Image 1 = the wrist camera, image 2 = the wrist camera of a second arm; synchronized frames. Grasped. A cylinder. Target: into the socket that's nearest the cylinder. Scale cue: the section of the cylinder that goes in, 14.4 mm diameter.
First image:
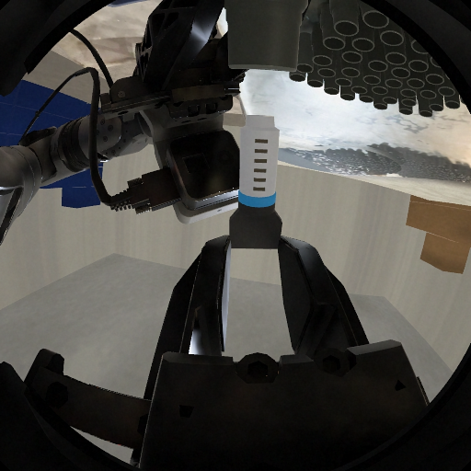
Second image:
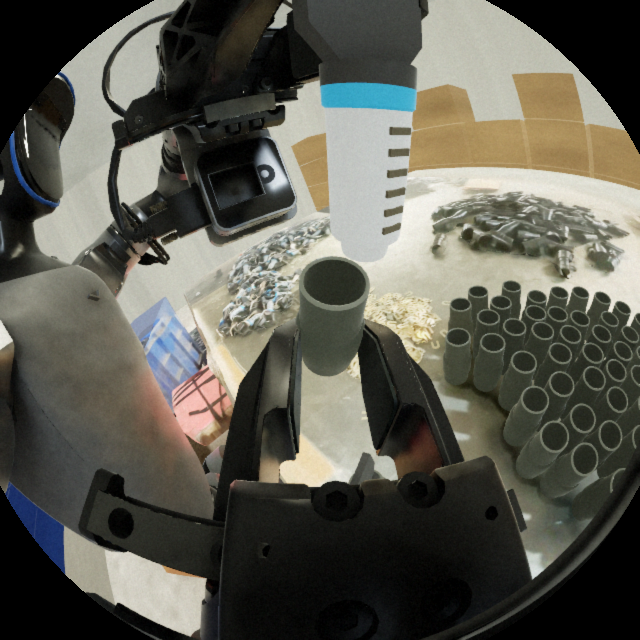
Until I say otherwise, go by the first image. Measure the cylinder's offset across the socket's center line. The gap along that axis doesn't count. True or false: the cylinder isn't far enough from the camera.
False
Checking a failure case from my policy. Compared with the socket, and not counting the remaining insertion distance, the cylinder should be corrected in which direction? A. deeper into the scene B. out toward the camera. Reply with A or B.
B
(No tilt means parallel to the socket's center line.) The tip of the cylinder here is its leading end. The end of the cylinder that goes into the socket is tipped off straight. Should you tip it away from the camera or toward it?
toward
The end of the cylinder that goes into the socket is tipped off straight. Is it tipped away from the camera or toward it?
away
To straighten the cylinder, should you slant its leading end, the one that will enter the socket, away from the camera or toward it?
toward
